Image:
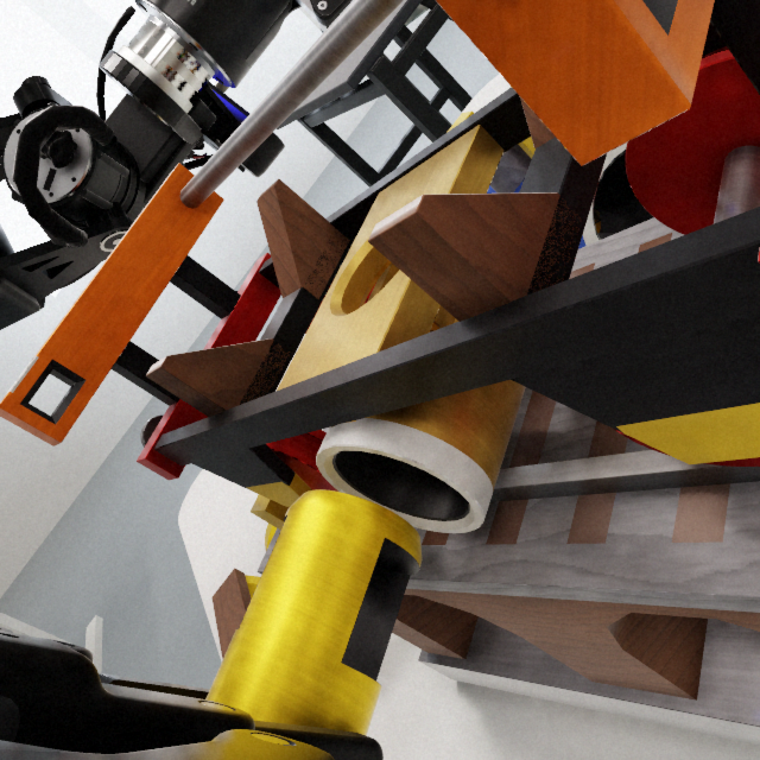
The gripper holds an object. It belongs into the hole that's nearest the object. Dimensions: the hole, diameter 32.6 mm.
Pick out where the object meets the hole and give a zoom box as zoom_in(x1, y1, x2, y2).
zoom_in(140, 350, 550, 760)
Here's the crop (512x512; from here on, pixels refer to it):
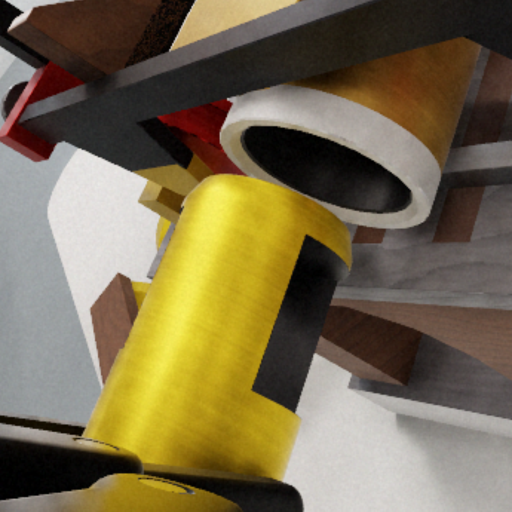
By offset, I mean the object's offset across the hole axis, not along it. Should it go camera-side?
Yes.
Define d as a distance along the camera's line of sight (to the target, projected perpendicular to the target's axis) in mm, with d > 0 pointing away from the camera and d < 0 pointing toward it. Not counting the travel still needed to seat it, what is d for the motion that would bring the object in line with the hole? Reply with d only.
-2
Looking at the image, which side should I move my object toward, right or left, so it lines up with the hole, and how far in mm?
Right, 6 mm
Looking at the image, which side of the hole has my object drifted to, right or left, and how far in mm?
Left, 6 mm
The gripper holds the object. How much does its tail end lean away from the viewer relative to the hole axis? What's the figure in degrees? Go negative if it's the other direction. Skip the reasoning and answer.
-1
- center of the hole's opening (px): [321, 175]
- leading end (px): [275, 210]
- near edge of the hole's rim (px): [335, 142]
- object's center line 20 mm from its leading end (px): [235, 317]
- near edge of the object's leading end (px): [283, 185]
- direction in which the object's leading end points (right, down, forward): [0.33, -0.81, 0.48]
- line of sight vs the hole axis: 70°
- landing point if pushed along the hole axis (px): [292, 168]
